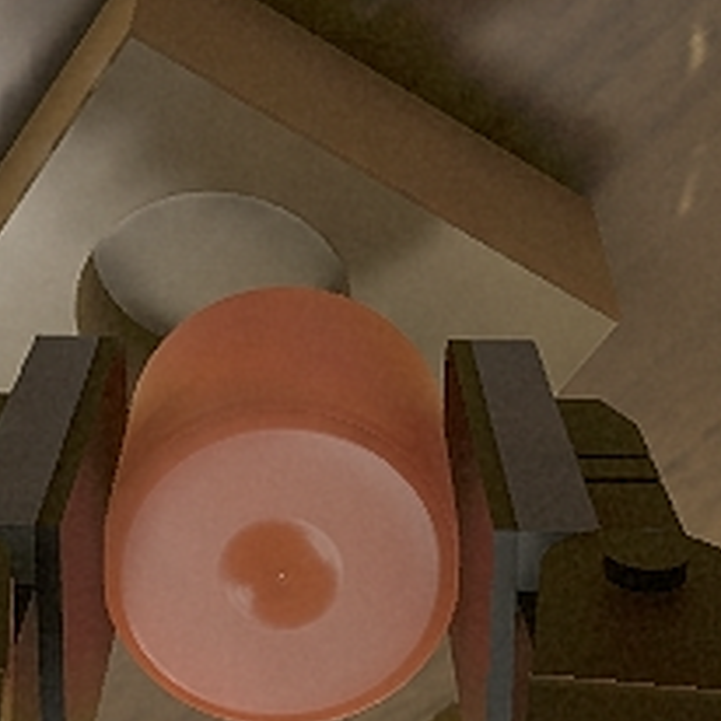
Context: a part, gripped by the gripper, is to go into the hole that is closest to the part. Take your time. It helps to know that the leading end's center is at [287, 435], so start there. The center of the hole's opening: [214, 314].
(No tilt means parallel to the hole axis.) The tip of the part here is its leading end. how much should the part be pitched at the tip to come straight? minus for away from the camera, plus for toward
+11°

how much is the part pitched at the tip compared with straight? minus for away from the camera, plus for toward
-11°

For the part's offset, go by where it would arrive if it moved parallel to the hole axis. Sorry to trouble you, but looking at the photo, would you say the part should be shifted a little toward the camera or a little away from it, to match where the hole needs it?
away

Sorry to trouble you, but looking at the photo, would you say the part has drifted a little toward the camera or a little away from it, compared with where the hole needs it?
toward
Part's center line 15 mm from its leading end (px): [283, 514]
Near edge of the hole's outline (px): [220, 191]
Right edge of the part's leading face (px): [446, 446]
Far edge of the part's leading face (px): [277, 579]
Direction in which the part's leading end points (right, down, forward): [0.01, -0.27, 0.96]
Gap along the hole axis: 30.0 mm
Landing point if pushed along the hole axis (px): [292, 259]
